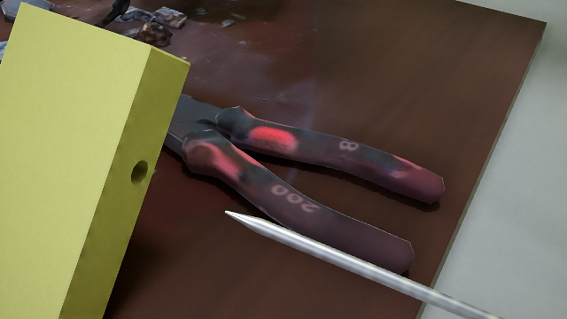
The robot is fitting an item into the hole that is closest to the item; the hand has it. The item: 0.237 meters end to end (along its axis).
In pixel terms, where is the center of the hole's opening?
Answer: (139, 172)
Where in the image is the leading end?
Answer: (225, 211)
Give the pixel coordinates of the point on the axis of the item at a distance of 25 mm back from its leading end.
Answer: (302, 243)
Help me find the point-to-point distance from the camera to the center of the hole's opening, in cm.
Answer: 20.9 cm
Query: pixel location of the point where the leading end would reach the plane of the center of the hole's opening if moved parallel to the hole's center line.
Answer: (140, 175)
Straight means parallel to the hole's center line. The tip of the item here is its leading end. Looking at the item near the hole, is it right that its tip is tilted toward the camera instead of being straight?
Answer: Yes
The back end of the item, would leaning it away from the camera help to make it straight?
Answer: No
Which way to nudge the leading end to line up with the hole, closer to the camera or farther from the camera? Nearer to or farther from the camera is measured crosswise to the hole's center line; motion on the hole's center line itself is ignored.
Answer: closer
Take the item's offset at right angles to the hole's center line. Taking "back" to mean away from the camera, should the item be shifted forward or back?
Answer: forward
